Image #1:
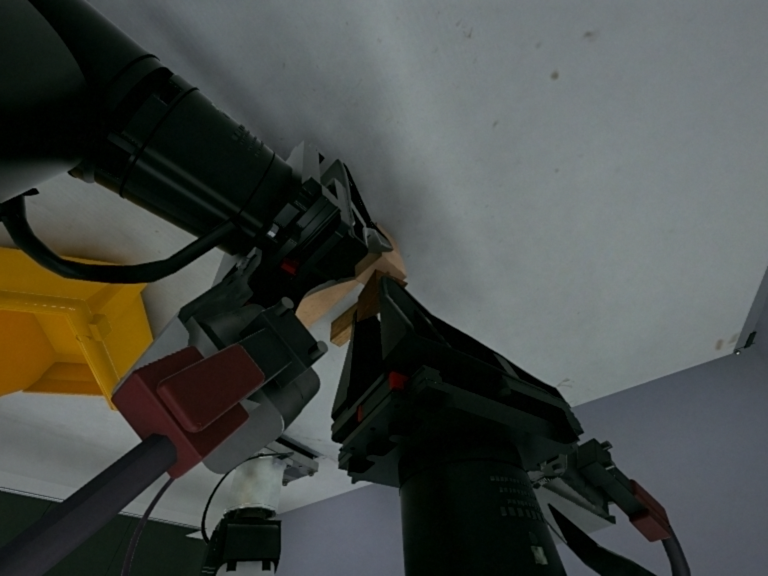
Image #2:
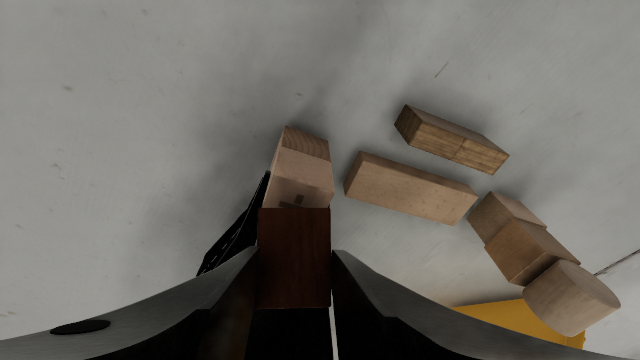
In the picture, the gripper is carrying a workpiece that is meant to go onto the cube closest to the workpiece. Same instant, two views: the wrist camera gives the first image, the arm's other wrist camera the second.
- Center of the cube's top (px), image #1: (381, 278)
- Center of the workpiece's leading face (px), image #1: (382, 289)
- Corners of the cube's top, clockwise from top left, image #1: (354, 279), (382, 255), (407, 277), (380, 298)
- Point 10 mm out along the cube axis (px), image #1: (382, 285)
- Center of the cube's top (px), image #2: (295, 208)
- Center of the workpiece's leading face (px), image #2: (294, 230)
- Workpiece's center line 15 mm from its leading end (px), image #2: (294, 258)
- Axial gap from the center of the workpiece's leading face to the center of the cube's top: 14.8 mm
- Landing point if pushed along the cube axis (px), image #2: (296, 209)
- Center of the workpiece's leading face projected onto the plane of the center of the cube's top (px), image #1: (380, 278)
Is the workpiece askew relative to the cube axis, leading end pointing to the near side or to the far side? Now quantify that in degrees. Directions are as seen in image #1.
1° to the far side
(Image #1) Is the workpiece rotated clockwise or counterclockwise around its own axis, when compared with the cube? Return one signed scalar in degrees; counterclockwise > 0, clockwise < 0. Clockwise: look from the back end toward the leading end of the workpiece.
18
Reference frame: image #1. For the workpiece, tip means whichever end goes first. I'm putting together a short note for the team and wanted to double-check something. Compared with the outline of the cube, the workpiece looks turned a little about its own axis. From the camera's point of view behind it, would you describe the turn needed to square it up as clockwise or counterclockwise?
Clockwise
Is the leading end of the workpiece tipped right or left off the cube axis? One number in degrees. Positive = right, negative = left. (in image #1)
3
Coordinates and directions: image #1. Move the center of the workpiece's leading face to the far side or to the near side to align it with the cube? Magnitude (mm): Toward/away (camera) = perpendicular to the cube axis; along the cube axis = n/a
0.2 mm to the far side
